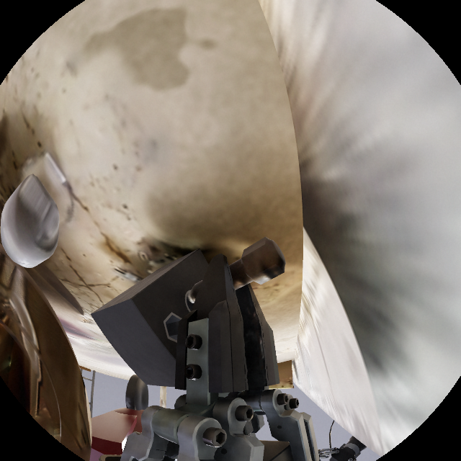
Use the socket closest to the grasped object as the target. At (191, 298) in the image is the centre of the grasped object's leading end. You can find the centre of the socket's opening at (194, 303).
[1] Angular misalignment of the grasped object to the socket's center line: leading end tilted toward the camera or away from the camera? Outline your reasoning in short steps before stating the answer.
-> If it were straight, the grasped object would be seen about 55° from end-on
It's seen about 50° from end-on
Its back end leans 55 - 50 = 5° toward the camera, so its leading end points away from the camera
=> Away
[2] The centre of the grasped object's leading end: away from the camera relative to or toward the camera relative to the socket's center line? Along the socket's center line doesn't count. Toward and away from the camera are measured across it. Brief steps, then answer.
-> Leading end at (191, 298), socket at (194, 303)
Gap along the axis ≈ 2.9 mm
Pushed straight in, it lands at (187, 299)
Its miss has a component of 5.7 px toward the camera
Scale that way ≈ 1.01 px/mm
Offset = 5.7 / 1.01 = 5.6 mm
=> Toward
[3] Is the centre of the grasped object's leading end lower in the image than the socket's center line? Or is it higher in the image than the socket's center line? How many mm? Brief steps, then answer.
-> Leading end at (191, 298), socket at (194, 303)
Gap along the axis ≈ 2.9 mm
Pushed straight in, it lands at (187, 299)
Its miss has a component of 5.6 px up in the image
Scale that way ≈ 1.74 px/mm
Offset = 5.6 / 1.74 = 3.2 mm
=> 3.2 mm higher
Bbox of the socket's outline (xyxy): [186, 292, 201, 314]
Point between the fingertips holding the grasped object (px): (228, 262)
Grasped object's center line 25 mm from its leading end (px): (226, 280)
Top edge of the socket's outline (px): (190, 292)
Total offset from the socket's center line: 6.5 mm
